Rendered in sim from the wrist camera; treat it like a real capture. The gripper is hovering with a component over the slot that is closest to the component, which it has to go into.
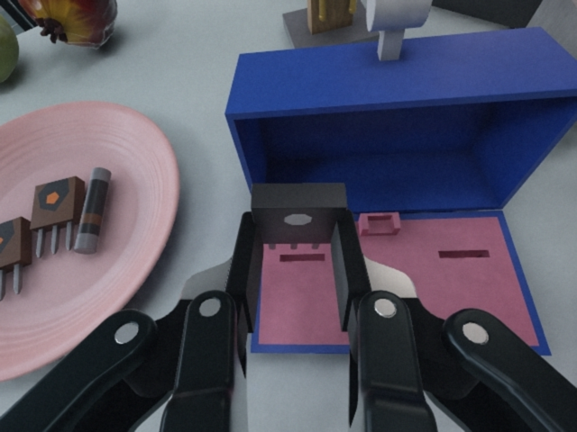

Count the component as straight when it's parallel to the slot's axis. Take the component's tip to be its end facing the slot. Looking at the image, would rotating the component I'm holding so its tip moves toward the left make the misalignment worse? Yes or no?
Yes
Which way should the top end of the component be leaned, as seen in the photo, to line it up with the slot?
Left
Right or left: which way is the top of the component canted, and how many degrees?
Right, 6 degrees
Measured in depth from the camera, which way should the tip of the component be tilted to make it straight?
Toward the camera
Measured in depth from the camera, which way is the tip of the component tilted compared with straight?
Away from the camera
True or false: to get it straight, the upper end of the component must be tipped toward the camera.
False
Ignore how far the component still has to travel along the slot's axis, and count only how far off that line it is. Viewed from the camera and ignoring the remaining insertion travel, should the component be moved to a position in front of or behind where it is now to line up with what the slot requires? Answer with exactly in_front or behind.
behind
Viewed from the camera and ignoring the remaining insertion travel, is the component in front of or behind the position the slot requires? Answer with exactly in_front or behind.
in_front
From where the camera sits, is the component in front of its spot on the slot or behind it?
in front
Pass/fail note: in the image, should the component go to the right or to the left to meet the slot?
To the right
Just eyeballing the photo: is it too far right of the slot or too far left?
It's too far left.
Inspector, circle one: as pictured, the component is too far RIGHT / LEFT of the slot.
Left
